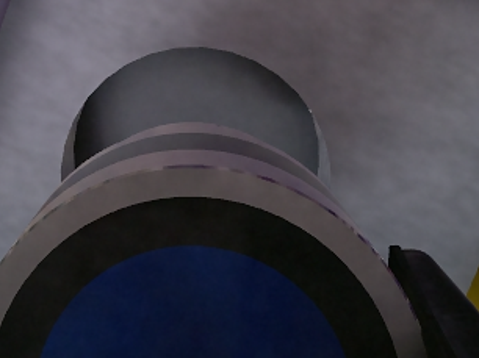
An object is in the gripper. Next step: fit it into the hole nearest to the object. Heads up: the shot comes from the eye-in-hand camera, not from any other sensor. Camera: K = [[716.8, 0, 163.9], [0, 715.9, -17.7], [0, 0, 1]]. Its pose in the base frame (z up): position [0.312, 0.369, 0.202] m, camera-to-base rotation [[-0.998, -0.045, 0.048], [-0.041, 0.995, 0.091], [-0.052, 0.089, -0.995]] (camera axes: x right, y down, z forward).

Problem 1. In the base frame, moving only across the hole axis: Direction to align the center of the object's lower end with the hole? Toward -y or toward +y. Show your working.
Move to the right ≈ -0.1 mm, along [-1.00, -0.02, 0.00]
Move away from the viewer ≈ -4.5 mm, along [-0.02, 1.00, 0.00]
y: -0.1 × -0.02 + -4.5 × 1.0 = -4.5 mm
Final answer: -y

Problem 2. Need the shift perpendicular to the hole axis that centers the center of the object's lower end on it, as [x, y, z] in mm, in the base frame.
[0.2, -4.5, 0.0]

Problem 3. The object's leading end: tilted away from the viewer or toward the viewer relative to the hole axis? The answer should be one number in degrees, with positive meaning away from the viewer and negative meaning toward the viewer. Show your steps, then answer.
If it were straight, the object would be seen about 26° from end-on
It's seen about 19° from end-on
Its back end leans 26 - 19 = 7° toward the viewer, so its leading end points away from the viewer
Final answer: 7

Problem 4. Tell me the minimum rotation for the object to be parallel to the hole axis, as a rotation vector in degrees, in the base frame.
[-7, 0, 0]

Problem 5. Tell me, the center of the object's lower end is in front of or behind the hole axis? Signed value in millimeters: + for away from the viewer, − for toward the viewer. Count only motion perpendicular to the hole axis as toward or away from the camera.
4.5

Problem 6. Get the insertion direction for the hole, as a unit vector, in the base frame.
[0.00, 0.00, -1.00]
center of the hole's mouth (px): [194, 180]
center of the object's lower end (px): [192, 261]
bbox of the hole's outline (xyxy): [61, 47, 329, 307]
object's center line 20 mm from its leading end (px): [192, 309]
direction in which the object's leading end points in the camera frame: [0.04, 0.03, 1.00]
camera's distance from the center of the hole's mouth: 15.9 cm
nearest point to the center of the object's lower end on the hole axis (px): [192, 236]
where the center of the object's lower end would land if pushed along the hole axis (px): [194, 200]
